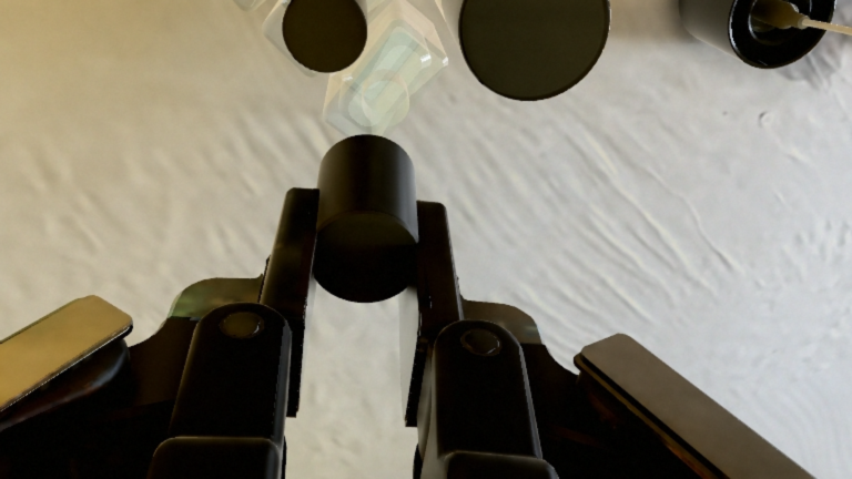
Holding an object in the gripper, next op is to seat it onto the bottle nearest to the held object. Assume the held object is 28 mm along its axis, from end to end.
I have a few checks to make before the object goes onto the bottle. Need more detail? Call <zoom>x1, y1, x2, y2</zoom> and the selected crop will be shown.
<zoom>240, 0, 500, 260</zoom>
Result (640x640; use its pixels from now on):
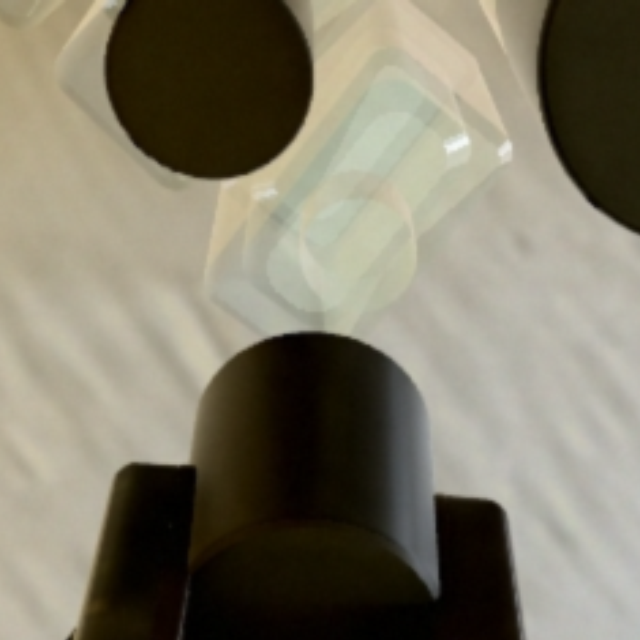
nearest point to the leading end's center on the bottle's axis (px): (372, 436)
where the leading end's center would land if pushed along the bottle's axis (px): (313, 257)
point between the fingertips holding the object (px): (302, 588)
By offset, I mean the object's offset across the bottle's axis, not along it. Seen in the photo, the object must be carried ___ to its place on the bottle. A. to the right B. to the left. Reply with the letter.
A
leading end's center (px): (313, 438)
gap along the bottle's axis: 49.0 mm
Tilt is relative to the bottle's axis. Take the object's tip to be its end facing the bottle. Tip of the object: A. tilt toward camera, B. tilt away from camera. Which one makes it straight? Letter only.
B
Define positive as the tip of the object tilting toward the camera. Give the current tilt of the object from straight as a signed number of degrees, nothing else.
7
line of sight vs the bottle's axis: 17°
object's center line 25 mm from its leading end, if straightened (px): (313, 583)
